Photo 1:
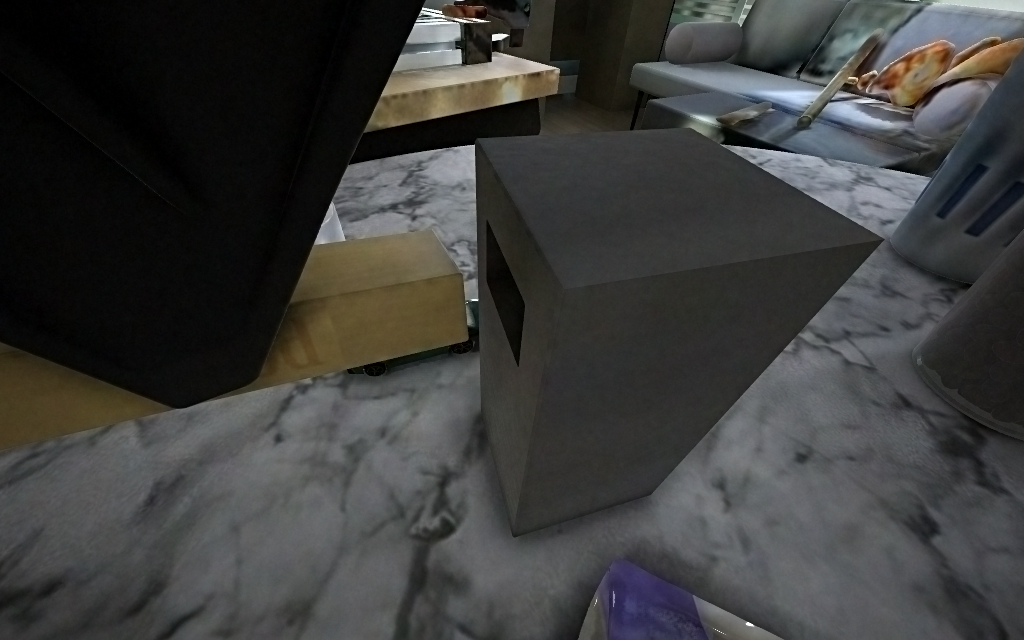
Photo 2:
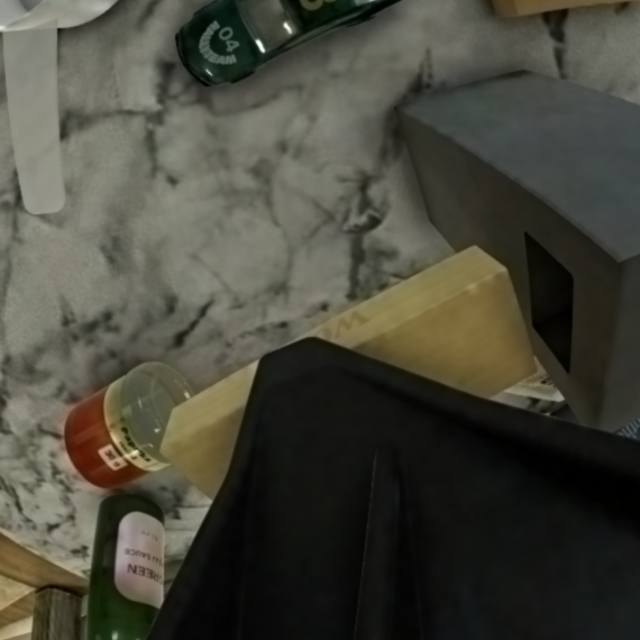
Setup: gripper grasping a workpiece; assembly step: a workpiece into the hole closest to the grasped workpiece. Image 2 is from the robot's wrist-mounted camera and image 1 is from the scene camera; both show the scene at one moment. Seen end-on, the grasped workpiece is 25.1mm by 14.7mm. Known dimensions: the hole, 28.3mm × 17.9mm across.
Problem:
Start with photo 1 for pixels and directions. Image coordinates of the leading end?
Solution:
(450, 280)

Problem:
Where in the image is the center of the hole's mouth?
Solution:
(501, 290)

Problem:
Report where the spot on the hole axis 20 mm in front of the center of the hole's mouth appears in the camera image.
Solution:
(403, 304)

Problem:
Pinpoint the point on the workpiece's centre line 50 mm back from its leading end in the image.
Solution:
(158, 333)

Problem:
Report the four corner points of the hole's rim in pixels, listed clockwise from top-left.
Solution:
(486, 217), (525, 304), (518, 368), (486, 281)

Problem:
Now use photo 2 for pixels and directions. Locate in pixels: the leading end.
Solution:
(508, 308)

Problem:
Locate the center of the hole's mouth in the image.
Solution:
(549, 305)

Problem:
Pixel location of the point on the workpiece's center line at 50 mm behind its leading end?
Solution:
(290, 420)

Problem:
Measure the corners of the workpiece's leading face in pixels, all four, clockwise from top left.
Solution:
(474, 243), (507, 267), (539, 373), (509, 339)

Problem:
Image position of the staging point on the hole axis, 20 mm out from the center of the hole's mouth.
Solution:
(466, 340)

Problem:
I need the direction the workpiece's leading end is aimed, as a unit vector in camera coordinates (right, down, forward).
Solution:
[0.88, -0.45, -0.15]

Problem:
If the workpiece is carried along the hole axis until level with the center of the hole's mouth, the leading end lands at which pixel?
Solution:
(550, 291)

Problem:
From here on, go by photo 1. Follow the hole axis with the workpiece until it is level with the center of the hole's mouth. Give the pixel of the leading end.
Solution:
(496, 274)

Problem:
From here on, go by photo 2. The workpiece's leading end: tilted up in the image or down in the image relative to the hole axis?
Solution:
up

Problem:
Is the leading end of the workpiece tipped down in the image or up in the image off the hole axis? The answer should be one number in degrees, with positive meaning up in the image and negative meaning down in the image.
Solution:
+5

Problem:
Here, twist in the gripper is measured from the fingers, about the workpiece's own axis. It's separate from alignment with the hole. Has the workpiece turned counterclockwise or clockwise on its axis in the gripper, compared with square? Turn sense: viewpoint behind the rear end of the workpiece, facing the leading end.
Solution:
counterclockwise

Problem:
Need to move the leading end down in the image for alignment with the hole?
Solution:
yes

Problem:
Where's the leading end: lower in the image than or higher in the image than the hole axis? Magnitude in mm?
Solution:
higher, 2.6 mm

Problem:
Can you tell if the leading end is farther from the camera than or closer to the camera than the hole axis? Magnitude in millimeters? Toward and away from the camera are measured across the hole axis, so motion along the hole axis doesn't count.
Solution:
closer, 3.8 mm

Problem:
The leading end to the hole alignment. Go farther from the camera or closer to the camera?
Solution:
farther

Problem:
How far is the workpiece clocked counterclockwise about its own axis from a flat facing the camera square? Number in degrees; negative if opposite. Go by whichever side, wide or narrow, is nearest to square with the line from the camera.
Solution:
-34

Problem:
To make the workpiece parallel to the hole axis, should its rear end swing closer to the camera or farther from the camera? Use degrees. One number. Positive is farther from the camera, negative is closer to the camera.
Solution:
-3

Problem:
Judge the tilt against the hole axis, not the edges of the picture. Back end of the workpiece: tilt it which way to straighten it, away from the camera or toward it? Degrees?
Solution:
Toward the camera, 3°

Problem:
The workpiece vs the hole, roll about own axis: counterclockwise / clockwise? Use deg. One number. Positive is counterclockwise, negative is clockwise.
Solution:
+13

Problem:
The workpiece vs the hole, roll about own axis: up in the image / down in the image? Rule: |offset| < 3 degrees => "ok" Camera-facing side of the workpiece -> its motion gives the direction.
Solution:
up
